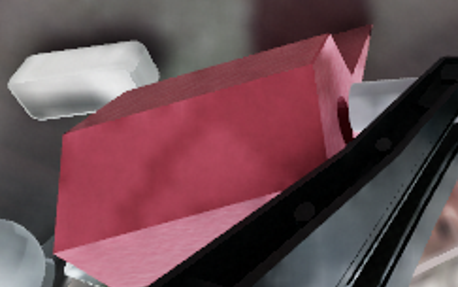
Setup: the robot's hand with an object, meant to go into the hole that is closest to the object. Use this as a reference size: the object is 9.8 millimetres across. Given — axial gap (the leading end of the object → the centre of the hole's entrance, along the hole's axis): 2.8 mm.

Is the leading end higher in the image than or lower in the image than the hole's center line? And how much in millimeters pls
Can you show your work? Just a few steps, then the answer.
Leading end at (351, 107), hole at (345, 121)
Gap along the axis ≈ 2.8 mm
Pushed straight in, it lands at (339, 110)
Its miss has a component of 12.2 px toward the top of the picture
Scale that way ≈ 4.89 px/mm
Offset = 12.2 / 4.89 = 2.5 mm
Answer: 2.5 mm higher

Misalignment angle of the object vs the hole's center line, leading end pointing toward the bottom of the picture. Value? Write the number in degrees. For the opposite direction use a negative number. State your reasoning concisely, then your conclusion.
Leading end at (351, 107)
10 mm back along its center line: (398, 103)
If it were straight, that would be at (396, 94)
The difference has a component of 8.8 px toward the bottom of the picture
At about 4.95 px/mm, that's 8.8 / 4.95 = 1.8 mm
Its tail end leans asin(1.8 / 10) = 10° that way, so its leading end points toward the top of the picture
Answer: -10

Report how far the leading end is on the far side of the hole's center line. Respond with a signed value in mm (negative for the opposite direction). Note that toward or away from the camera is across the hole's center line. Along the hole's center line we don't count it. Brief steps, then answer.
Leading end at (351, 107), hole at (345, 121)
Gap along the axis ≈ 2.8 mm
Pushed straight in, it lands at (339, 110)
Its miss has a component of 3.9 px nearer to the camera
Scale that way ≈ 1.19 px/mm
Offset = 3.9 / 1.19 = 3.3 mm
Answer: -3.3

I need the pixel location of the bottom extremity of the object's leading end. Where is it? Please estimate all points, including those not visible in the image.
(352, 132)

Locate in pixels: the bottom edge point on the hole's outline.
(351, 149)

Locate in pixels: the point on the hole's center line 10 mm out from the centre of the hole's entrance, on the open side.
(388, 109)

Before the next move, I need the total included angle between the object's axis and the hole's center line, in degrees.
11
